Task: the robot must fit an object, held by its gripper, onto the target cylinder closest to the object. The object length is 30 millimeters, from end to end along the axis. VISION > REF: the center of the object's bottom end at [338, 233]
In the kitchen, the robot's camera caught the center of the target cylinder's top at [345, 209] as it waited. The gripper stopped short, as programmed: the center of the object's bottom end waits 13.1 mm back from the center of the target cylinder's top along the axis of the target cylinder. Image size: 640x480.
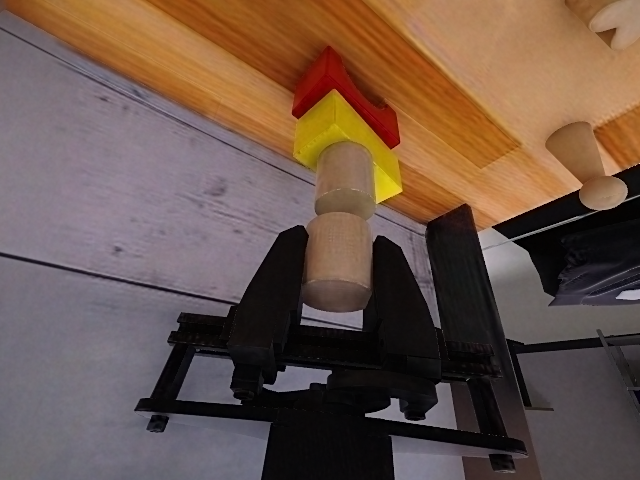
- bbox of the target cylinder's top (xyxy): [314, 188, 376, 226]
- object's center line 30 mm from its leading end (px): [335, 298]
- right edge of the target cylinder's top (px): [376, 209]
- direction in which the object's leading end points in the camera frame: [0.08, -0.80, 0.59]
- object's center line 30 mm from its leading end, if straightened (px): [338, 301]
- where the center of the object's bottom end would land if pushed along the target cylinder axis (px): [339, 209]
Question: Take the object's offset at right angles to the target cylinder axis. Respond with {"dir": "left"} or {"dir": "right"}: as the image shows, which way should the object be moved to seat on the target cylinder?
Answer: {"dir": "right"}
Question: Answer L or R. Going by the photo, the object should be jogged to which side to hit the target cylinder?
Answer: R
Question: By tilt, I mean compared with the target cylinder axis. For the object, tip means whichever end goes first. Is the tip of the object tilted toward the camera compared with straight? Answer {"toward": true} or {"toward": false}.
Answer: {"toward": false}
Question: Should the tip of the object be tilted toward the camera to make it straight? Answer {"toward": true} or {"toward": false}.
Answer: {"toward": true}
